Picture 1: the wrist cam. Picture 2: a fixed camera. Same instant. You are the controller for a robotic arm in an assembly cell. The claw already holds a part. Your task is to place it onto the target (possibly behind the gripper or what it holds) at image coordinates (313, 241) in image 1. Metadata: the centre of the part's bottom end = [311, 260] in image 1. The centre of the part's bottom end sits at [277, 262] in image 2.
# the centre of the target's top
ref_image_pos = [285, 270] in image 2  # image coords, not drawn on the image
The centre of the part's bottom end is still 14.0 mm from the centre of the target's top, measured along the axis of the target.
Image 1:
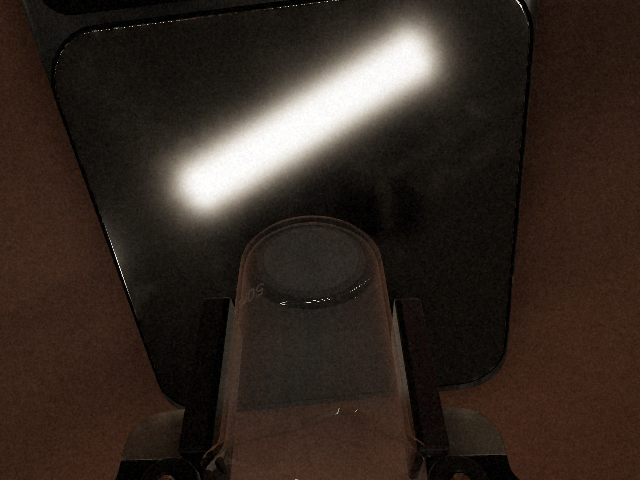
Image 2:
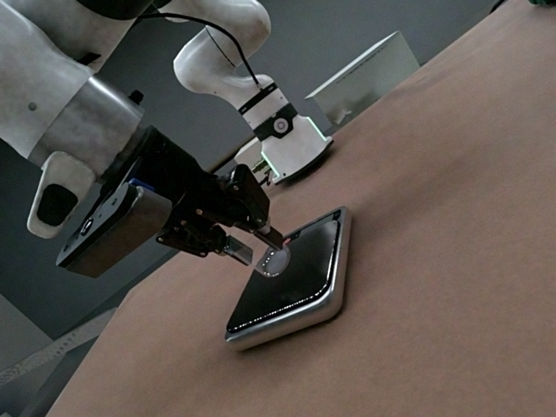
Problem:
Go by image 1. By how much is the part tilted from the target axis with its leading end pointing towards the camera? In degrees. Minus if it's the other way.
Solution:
19
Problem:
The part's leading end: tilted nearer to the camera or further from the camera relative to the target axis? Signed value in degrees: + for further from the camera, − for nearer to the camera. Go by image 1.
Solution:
-19
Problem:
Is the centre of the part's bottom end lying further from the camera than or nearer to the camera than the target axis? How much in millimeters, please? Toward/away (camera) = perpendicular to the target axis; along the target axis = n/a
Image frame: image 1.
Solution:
0 mm
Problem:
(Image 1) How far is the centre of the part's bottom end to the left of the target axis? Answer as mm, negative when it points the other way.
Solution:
1
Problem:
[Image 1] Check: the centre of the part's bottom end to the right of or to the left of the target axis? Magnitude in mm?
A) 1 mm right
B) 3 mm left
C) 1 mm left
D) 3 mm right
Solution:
C
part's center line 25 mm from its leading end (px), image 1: [313, 328]
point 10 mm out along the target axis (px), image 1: [314, 255]
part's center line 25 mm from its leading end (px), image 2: [263, 251]
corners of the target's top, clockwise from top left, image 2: [259, 257], [340, 215], [326, 292], [221, 335]
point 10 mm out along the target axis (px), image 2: [280, 264]
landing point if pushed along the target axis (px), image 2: [284, 270]
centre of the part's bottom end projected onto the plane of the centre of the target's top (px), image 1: [310, 240]
